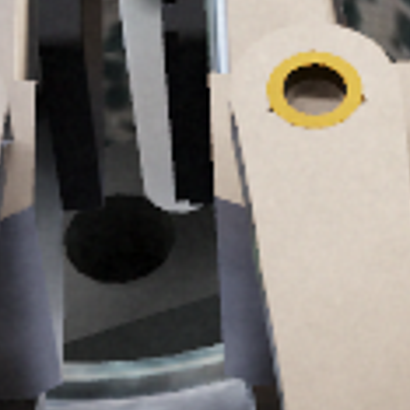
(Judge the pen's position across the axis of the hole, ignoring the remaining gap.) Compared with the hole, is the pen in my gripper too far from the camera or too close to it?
It's too far from the camera.

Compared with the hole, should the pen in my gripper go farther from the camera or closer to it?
It should go closer to the camera.

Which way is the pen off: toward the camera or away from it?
Away from the camera, 4.3 mm.

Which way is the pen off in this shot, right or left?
It's off to the right.

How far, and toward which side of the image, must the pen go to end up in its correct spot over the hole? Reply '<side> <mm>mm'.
left 8.3mm

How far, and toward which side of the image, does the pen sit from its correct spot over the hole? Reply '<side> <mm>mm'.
right 8.3mm
